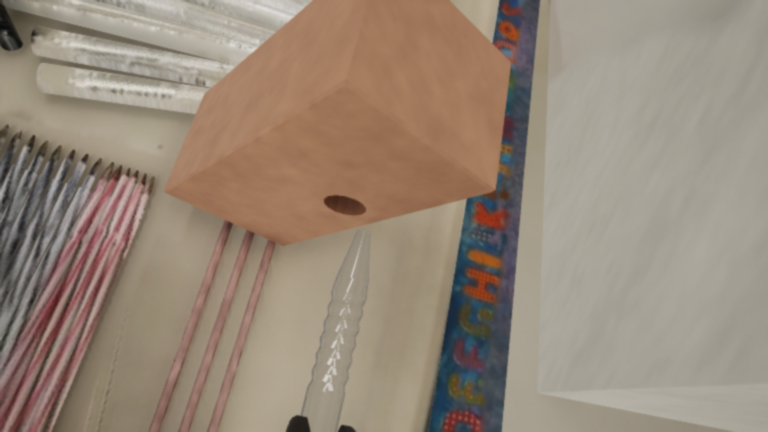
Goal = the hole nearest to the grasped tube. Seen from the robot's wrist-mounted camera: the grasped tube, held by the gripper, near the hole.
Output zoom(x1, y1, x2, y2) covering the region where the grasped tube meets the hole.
zoom(280, 150, 470, 340)
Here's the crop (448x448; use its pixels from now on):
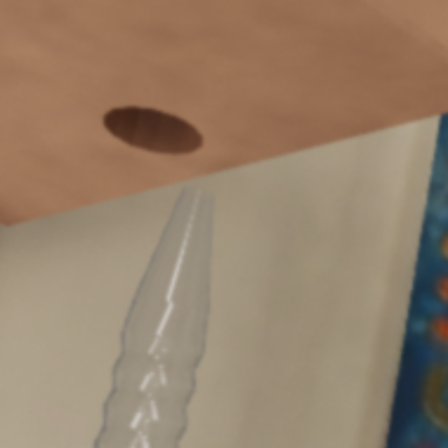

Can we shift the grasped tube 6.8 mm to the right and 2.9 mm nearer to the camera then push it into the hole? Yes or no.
No. That move goes the wrong way. Tilt the grasped tube's tail end 5° nearer to the camera, pivoting on its leading end. Shift the grasped tube 6.8 mm to the left and 2.9 mm nearer to the camera. Then slide it straight in.

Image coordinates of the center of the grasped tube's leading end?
(198, 192)

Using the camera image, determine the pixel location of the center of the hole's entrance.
(152, 131)

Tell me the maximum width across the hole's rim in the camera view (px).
103 px

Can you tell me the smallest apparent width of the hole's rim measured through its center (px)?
41 px

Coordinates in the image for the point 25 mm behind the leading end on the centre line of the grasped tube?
(147, 407)

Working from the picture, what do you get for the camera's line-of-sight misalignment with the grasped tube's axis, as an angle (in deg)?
74°

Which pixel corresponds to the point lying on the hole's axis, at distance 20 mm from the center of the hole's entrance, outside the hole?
(110, 295)

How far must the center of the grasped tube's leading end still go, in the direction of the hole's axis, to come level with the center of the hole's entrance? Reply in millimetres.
4.8 mm

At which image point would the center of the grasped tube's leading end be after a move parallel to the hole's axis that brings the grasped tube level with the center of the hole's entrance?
(207, 154)

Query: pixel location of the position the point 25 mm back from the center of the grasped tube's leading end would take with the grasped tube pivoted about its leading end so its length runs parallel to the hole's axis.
(149, 403)
